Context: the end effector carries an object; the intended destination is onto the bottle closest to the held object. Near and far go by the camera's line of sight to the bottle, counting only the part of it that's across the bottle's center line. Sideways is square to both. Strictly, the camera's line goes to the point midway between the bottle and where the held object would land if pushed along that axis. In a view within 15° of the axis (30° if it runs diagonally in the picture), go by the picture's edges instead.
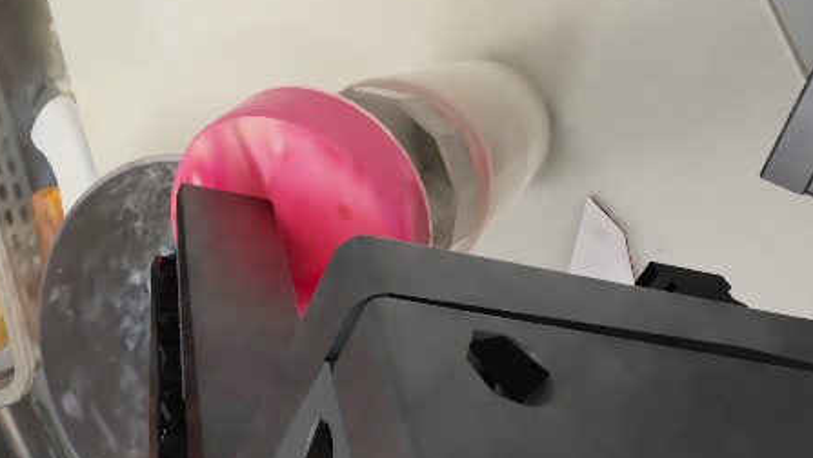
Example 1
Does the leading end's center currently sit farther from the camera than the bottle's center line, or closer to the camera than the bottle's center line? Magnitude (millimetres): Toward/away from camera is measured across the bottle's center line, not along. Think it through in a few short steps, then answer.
Leading end at (310, 209), bottle at (357, 192)
Gap along the axis ≈ 26.9 mm
Pushed straight on, it lands at (355, 194)
Its miss has a component of 2.0 px farther from the camera
Scale that way ≈ 3.45 px/mm
Offset = 2.0 / 3.45 = 0.6 mm
So: Farther, 0.6 mm

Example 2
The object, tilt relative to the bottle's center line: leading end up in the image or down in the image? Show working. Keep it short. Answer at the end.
Leading end at (310, 209)
50 mm back along its center line: (180, 301)
If it were straight, that would be at (193, 249)
The difference has a component of 45.8 px down in the image
At about 5.41 px/mm, that's 45.8 / 5.41 = 8.5 mm
Its rear end leans asin(8.5 / 50) = 10° that way, so its leading end points up in the image
So: Up

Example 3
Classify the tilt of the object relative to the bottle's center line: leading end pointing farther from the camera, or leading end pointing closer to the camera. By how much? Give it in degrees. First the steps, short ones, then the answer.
Leading end at (310, 209)
50 mm back along its center line: (180, 301)
If it were straight, that would be at (193, 249)
The difference has a component of 32.2 px farther from the camera
At about 4.24 px/mm, that's 32.2 / 4.24 = 7.6 mm
Its rear end leans asin(7.6 / 50) = 9° that way, so its leading end points closer to the camera
So: Closer, 9°

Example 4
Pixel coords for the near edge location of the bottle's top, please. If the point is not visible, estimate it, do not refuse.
(451, 160)

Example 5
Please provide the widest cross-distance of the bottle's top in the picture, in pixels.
210 px

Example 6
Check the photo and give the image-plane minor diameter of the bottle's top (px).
187 px

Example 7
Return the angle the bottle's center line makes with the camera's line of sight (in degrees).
25°

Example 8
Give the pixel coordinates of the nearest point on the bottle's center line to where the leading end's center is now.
(312, 207)
